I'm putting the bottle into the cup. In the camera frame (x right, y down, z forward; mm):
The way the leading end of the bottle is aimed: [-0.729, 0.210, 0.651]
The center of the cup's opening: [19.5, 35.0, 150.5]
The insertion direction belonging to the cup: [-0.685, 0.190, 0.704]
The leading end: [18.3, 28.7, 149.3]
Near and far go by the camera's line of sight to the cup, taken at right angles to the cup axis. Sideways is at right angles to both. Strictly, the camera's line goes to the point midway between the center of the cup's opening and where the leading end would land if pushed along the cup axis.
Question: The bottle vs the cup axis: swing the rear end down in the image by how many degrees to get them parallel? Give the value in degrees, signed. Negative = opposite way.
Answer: 2
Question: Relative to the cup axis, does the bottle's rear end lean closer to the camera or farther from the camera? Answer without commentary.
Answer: farther
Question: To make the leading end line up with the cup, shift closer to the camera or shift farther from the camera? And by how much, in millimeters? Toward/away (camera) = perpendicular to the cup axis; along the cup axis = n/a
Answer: 2.4 mm farther
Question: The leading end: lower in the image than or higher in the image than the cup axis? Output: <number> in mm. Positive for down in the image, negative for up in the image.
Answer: -6.0
